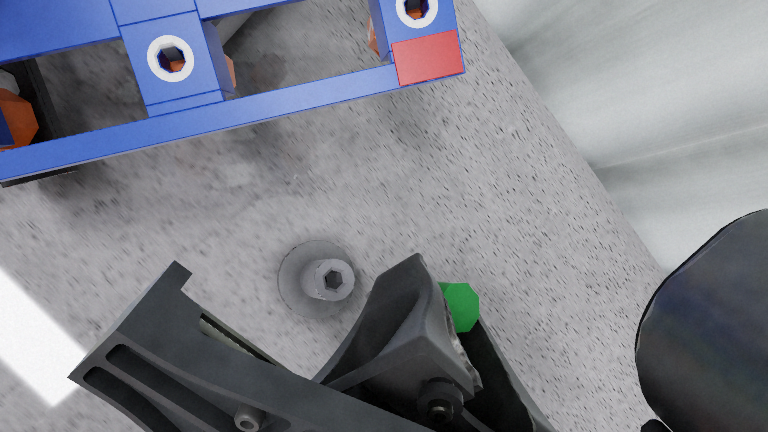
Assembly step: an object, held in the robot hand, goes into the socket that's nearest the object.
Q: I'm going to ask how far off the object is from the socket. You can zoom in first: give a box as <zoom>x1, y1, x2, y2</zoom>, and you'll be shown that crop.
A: <zoom>280, 230, 380, 330</zoom>
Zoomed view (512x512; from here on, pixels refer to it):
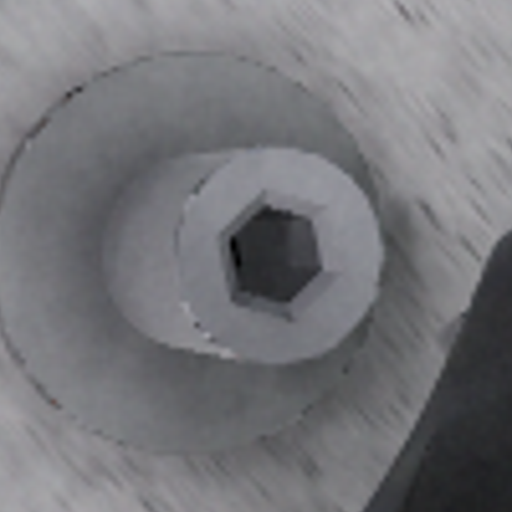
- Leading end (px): (451, 340)
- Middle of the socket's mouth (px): (280, 255)
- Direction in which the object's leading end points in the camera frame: [-0.45, 0.11, 0.89]
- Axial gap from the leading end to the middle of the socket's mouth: 26 mm
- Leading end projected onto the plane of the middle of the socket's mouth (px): (362, 328)

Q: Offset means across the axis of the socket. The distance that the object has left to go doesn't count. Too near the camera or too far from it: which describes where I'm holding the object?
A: Too far from it.

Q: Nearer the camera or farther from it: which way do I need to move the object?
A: Nearer the camera.

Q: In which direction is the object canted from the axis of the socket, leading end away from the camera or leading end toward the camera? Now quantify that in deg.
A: Can't tell exactly from this view: somewhere between 14.0 degrees toward and 47.0 degrees away. A closer look or another angle would help.
